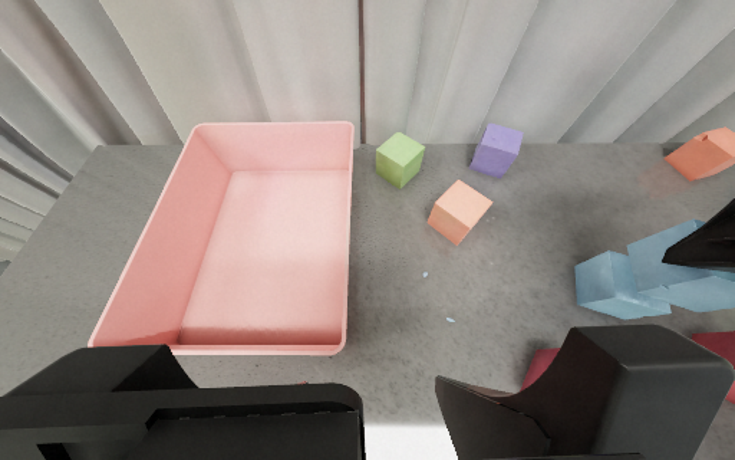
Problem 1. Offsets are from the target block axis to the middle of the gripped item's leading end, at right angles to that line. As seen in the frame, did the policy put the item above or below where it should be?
Below
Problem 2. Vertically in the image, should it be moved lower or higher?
Higher
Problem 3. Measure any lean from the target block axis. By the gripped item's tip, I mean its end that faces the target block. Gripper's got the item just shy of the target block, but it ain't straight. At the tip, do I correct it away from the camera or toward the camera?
Away
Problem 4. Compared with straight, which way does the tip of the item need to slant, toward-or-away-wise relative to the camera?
Away from the camera
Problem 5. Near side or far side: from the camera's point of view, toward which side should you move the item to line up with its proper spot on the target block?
Far side
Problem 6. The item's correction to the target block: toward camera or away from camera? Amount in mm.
Away from camera, 12 mm.
